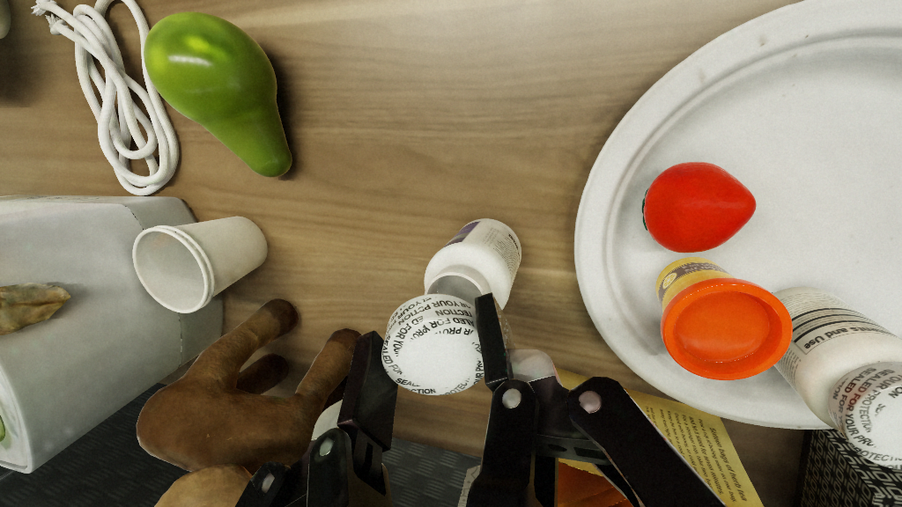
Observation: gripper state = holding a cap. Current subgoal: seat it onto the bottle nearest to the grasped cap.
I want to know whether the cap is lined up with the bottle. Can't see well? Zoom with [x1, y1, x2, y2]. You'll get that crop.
[370, 230, 560, 420]
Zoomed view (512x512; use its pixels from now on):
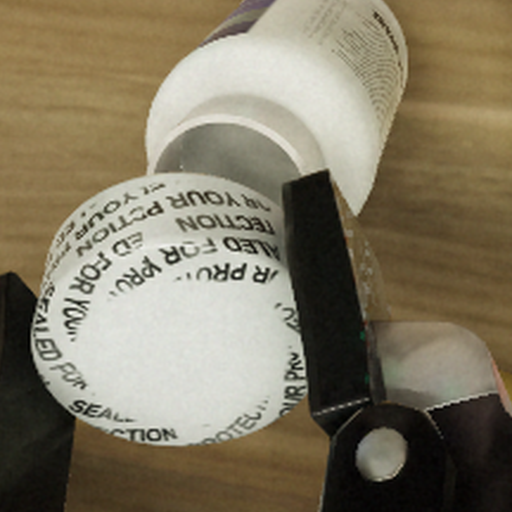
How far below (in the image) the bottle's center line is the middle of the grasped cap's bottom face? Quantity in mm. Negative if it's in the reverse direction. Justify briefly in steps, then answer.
Leading end at (178, 268), bottle at (228, 197)
Gap along the axis ≈ 32.6 mm
Pushed straight on, it lands at (236, 177)
Its miss has a component of 21.3 px up in the image
Scale that way ≈ 5.14 px/mm
Offset = 21.3 / 5.14 = 4.1 mm
Answer: -4.1
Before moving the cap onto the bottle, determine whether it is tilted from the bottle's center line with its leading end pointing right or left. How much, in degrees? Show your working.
Leading end at (178, 268)
10 mm back along its center line: (177, 319)
If it were straight, that would be at (155, 304)
The difference has a component of 20.1 px right
At about 6.94 px/mm, that's 20.1 / 6.94 = 2.9 mm
Its rear end leans asin(2.9 / 10) = 17° that way, so its leading end points left
Answer: 17° left
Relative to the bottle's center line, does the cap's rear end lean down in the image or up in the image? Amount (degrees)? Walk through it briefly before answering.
Leading end at (178, 268)
10 mm back along its center line: (177, 319)
If it were straight, that would be at (155, 304)
The difference has a component of 14.7 px down in the image
At about 6.27 px/mm, that's 14.7 / 6.27 = 2.3 mm
Its rear end leans asin(2.3 / 10) = 13° that way, so its leading end points up in the image
Answer: 13° down
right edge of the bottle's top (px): (317, 208)
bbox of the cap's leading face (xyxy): [48, 166, 306, 357]
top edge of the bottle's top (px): (229, 113)
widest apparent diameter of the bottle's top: 179 px
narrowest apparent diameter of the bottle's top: 153 px
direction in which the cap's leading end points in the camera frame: [-0.02, -0.54, 0.84]
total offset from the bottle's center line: 4.4 mm
